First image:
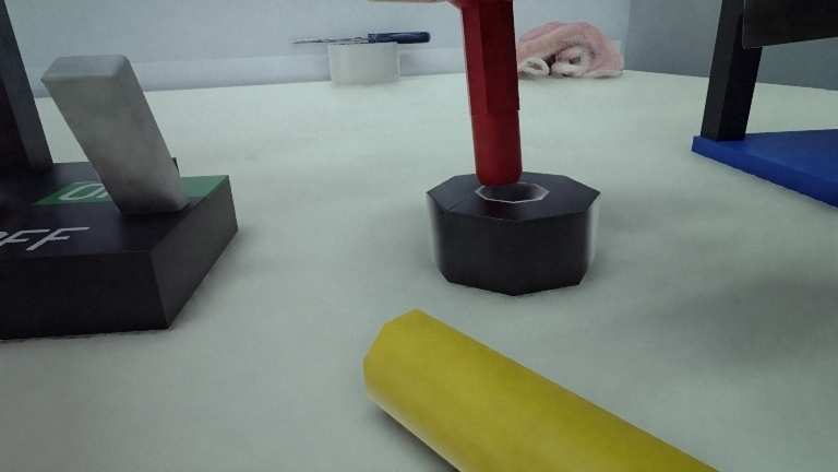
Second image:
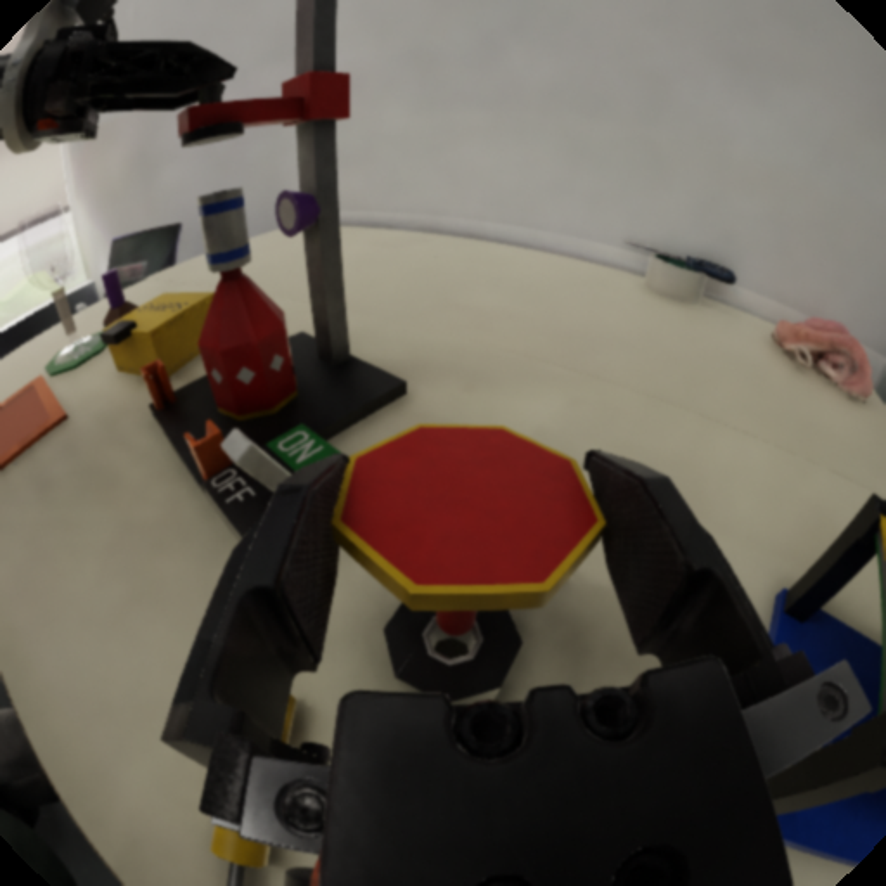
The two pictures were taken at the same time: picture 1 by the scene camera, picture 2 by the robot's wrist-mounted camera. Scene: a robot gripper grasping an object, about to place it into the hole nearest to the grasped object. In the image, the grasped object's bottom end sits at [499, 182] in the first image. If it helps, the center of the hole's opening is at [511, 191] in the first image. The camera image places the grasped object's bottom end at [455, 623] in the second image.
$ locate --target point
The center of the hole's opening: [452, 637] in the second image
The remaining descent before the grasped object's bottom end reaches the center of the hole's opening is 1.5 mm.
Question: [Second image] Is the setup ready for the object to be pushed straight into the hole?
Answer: Not yet. Swing the object's upper end 8 deg nearer to the camera, pivoting on its lower end. Shift the object 5 mm nearer to the camera. Then slide it straight in.
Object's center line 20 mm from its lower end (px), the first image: [494, 110]
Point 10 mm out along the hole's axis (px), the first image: [512, 155]
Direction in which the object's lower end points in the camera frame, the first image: [0.12, 0.96, 0.27]
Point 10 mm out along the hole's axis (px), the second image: [454, 625]
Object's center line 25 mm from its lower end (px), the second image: [460, 578]
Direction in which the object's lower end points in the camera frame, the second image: [-0.04, 0.85, 0.53]
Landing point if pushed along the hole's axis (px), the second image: [455, 625]
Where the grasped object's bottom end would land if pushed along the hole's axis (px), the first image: [499, 187]
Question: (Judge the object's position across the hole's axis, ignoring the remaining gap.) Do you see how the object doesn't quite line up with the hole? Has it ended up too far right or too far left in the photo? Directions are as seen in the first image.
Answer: It's ended up too far left.
